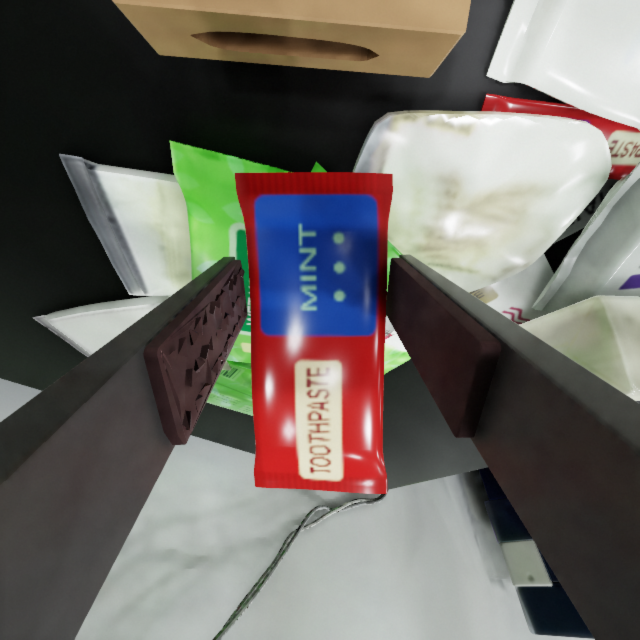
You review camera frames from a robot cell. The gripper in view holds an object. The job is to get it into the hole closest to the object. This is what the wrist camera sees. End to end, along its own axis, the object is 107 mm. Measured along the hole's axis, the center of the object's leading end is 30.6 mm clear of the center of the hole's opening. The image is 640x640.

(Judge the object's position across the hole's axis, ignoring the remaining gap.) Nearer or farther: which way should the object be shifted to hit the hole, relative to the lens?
Farther
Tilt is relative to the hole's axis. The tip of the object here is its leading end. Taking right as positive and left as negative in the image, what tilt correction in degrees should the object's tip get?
4°
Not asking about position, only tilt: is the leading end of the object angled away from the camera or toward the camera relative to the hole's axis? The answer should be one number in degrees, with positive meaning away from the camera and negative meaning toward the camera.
11
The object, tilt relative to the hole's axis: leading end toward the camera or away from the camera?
away
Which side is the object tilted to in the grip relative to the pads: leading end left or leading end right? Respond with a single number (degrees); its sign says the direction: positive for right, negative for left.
-1
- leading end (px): (314,172)
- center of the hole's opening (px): (287,46)
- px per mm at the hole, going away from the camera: 2.2
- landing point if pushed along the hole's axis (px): (320,47)
